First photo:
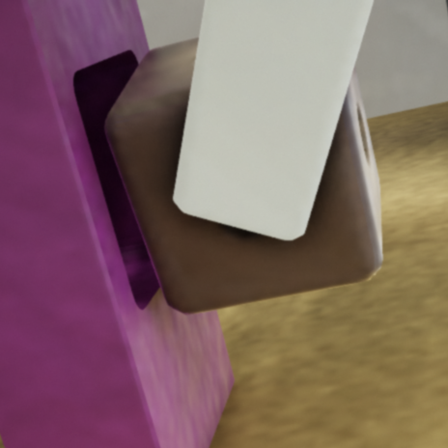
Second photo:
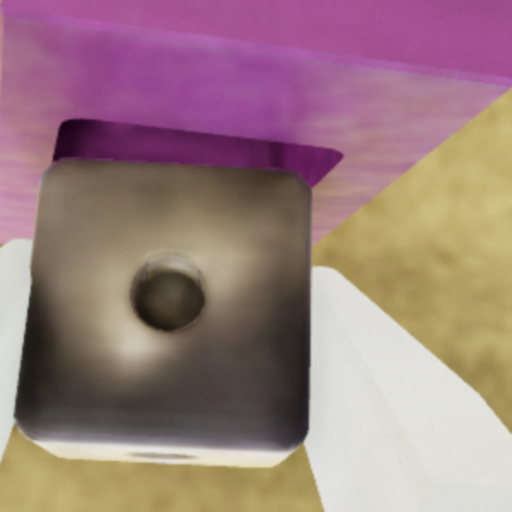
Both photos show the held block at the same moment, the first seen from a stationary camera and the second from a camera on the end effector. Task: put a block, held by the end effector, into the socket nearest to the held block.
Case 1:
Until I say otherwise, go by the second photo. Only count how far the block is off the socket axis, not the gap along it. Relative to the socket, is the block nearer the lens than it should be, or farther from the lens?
Farther
